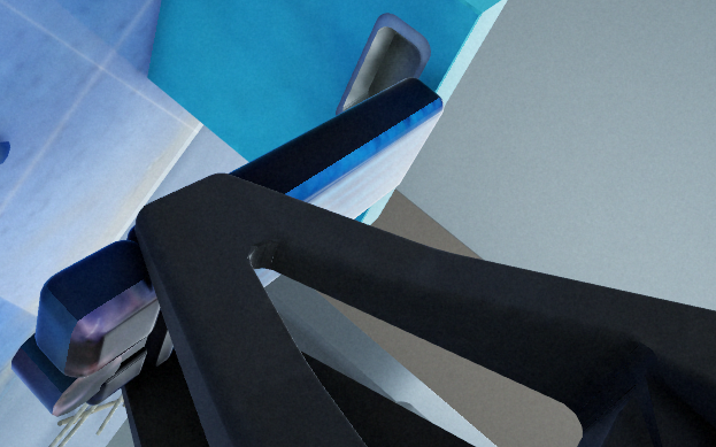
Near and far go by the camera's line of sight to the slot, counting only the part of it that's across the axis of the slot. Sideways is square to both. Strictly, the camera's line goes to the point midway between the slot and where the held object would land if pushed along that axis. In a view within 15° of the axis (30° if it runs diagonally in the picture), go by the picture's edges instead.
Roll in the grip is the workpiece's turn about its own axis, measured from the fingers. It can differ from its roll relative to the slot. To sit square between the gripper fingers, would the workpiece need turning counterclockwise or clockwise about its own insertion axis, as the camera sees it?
Counterclockwise

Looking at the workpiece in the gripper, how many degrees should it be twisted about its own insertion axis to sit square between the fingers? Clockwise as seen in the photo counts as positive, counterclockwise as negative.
-3°

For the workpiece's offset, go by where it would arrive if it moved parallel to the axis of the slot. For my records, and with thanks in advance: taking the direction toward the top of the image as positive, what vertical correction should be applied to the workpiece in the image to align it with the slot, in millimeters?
+11.8 mm

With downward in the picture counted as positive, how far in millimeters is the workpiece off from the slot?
+11.8 mm

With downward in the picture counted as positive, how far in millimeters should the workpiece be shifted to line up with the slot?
-11.8 mm

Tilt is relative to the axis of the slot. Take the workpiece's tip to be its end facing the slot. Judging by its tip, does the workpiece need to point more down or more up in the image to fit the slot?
up

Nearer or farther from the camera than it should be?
nearer

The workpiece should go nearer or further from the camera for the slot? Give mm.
Further, 1.7 mm.

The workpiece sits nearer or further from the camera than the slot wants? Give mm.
Nearer, 1.7 mm.
